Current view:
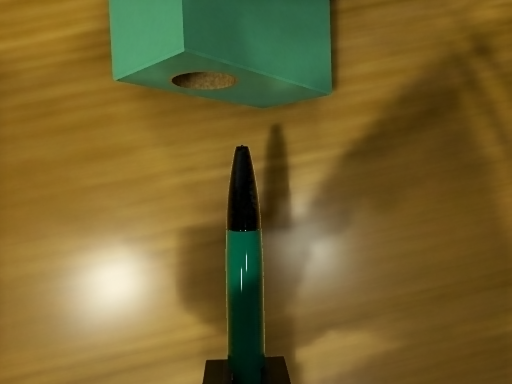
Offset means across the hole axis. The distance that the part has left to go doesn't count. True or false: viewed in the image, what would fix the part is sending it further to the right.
False

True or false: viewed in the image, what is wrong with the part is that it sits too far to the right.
True

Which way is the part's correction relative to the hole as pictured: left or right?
Left

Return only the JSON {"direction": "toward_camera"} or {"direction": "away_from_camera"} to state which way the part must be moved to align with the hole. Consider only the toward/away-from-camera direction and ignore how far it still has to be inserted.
{"direction": "toward_camera"}

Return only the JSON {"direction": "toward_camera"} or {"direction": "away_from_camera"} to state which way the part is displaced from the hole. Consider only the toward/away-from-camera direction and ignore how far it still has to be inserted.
{"direction": "away_from_camera"}

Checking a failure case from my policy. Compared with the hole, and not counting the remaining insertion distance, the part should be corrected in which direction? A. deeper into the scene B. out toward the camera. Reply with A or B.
B
